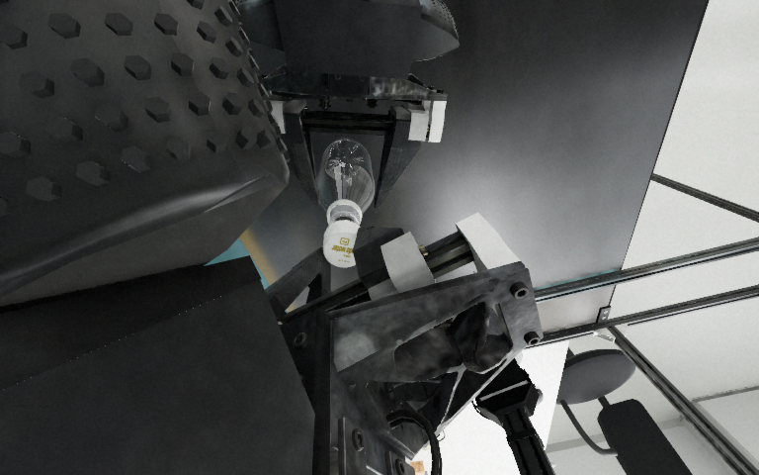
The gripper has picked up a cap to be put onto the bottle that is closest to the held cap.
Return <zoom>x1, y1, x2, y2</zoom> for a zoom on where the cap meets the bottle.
<zoom>290, 180, 390, 280</zoom>
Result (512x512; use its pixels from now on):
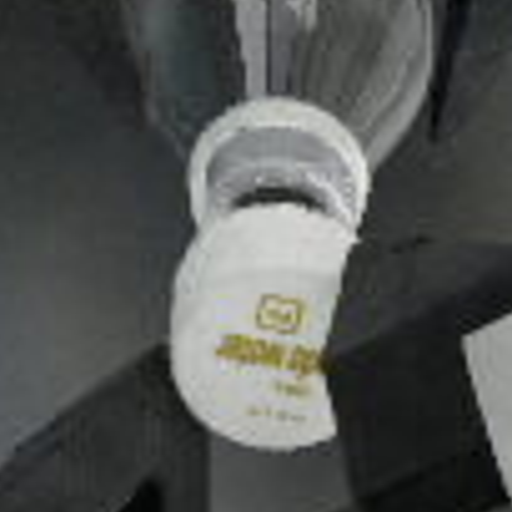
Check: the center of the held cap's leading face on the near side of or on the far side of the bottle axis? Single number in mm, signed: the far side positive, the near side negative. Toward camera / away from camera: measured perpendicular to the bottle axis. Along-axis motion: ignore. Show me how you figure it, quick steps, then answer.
Leading end at (278, 296), bottle at (276, 244)
Gap along the axis ≈ 27.3 mm
Pushed straight on, it lands at (282, 205)
Its miss has a component of 38.7 px to the near side
Scale that way ≈ 5.3 px/mm
Offset = 38.7 / 5.3 = 7.3 mm
Answer: -7.3
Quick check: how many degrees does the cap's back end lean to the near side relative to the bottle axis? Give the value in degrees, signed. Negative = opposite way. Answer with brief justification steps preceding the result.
Leading end at (278, 296)
10 mm back along its center line: (279, 331)
If it were straight, that would be at (277, 335)
The difference has a component of 4.1 px to the near side
At about 5.91 px/mm, that's 4.1 / 5.91 = 0.7 mm
Its back end leans asin(0.7 / 10) = 4° that way, so its leading end points to the far side
Answer: 4
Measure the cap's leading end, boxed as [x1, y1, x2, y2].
[173, 202, 382, 385]
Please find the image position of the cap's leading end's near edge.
(282, 201)
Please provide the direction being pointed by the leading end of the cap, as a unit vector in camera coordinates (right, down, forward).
[-0.12, -0.48, 0.87]
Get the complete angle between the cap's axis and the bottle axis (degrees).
4°
